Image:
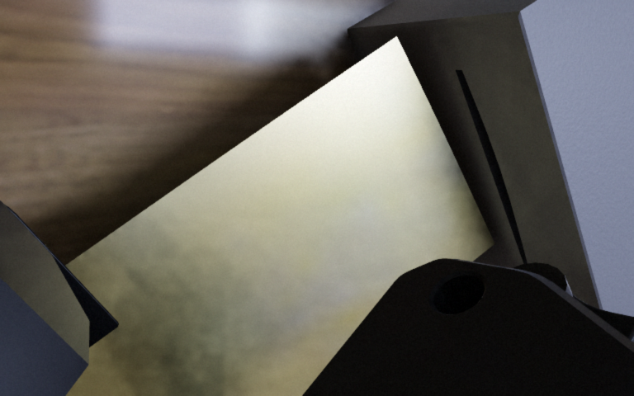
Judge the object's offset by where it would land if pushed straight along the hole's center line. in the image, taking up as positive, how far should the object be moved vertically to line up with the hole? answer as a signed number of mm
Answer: -20 mm

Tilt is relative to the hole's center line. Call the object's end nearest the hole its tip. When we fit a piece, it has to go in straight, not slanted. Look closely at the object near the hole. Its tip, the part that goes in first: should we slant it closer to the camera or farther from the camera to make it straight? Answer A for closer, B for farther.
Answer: B

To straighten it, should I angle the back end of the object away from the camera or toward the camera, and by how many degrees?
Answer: Toward the camera, 8.1 degrees
